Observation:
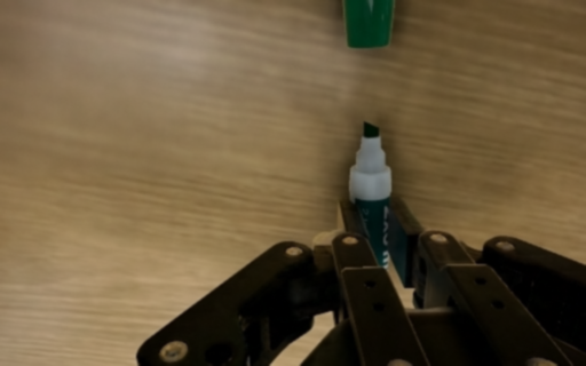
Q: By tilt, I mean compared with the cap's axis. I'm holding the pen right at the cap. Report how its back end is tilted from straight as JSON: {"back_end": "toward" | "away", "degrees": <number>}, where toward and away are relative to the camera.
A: {"back_end": "toward", "degrees": 5.5}
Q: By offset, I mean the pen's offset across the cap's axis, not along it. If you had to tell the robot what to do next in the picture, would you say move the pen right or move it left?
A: I'd say move it left.
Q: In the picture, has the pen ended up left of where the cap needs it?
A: No
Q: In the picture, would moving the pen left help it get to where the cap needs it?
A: Yes
